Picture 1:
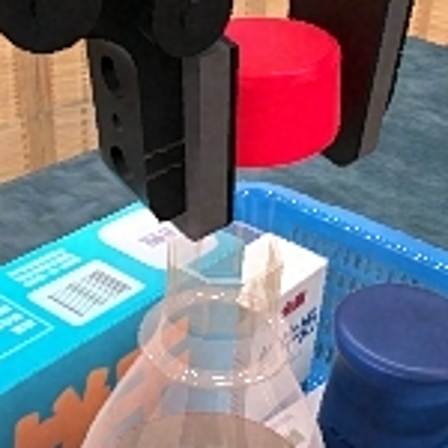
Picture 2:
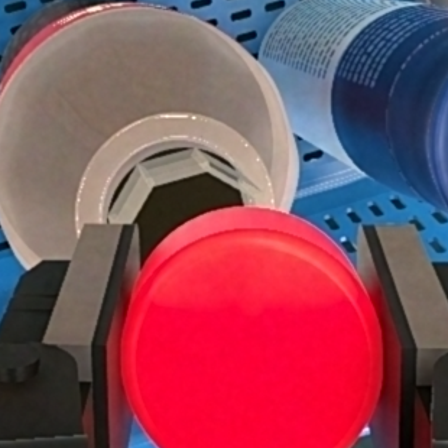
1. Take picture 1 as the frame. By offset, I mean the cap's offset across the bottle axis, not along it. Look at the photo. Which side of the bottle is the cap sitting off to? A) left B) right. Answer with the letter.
B
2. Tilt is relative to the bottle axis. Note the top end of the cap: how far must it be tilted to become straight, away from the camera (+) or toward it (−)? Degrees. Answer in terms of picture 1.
5°
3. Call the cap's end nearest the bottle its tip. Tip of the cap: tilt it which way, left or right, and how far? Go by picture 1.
8° to the left
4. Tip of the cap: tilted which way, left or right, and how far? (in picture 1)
8° to the right
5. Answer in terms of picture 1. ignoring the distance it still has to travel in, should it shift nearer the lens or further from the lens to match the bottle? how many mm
further from the lens, 1.5 mm
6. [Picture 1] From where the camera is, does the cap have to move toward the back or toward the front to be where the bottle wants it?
back
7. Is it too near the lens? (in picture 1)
Yes
